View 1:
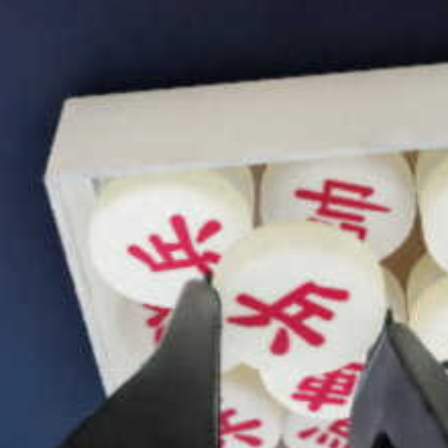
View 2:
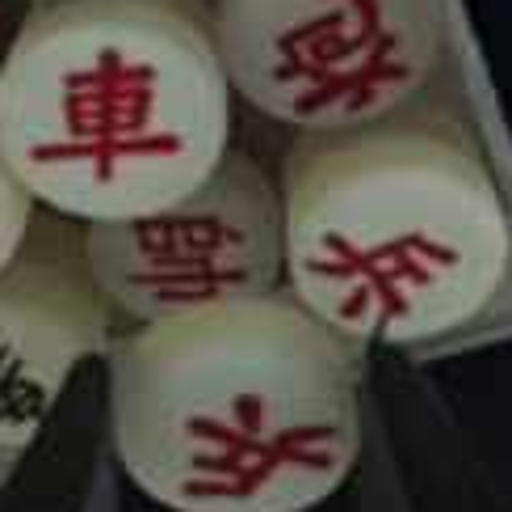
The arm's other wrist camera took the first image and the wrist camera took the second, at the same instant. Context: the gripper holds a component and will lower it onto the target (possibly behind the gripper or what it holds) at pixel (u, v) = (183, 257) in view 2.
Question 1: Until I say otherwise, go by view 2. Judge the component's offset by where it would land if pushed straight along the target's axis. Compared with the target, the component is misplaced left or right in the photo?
Right
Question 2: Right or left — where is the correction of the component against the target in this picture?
Left
